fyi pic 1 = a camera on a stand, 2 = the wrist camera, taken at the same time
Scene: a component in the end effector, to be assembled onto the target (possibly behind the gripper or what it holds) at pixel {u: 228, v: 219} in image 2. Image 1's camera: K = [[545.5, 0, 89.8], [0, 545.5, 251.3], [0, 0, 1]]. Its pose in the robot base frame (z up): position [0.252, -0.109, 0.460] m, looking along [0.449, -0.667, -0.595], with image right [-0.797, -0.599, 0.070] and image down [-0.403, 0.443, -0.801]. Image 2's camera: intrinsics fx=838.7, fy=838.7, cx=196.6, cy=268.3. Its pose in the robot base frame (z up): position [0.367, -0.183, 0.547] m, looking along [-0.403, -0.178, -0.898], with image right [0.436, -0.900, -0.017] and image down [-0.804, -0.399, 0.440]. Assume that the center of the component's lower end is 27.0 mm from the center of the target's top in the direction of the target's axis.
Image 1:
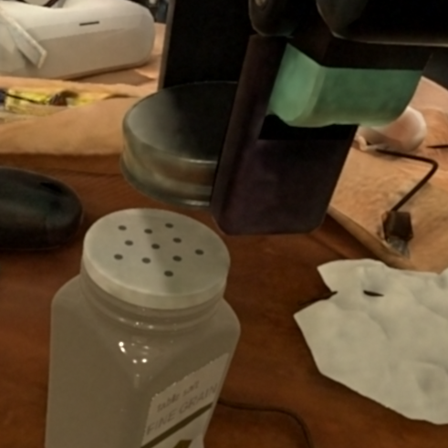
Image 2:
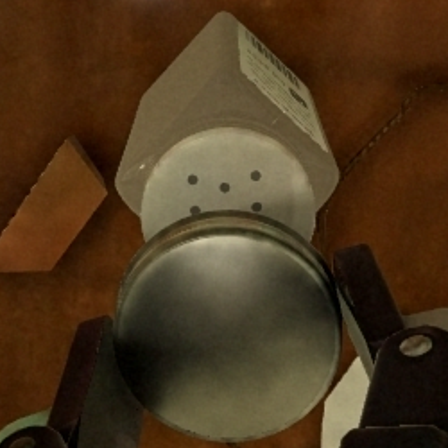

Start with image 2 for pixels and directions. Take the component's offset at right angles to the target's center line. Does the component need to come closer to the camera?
Yes.
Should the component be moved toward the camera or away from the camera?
toward the camera
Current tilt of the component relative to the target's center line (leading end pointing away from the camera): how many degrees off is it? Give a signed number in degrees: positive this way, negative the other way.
8
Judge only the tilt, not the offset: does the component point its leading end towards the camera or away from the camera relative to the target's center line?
away
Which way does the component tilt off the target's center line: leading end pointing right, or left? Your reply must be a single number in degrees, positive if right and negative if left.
3
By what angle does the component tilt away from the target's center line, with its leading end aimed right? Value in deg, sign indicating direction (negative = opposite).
3
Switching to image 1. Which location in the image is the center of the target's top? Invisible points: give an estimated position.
(157, 245)
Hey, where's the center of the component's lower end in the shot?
(215, 160)
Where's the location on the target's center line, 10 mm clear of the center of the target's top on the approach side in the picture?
(162, 214)
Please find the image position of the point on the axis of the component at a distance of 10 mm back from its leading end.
(217, 121)
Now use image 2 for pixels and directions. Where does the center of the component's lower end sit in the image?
(228, 319)
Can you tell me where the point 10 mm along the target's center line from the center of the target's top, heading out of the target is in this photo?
(228, 238)
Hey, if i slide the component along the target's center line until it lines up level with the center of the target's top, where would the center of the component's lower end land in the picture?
(226, 260)
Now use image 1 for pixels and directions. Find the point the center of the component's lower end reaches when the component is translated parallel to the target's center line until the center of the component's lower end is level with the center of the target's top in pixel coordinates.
(194, 252)
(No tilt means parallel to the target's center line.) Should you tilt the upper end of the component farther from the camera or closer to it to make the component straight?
farther
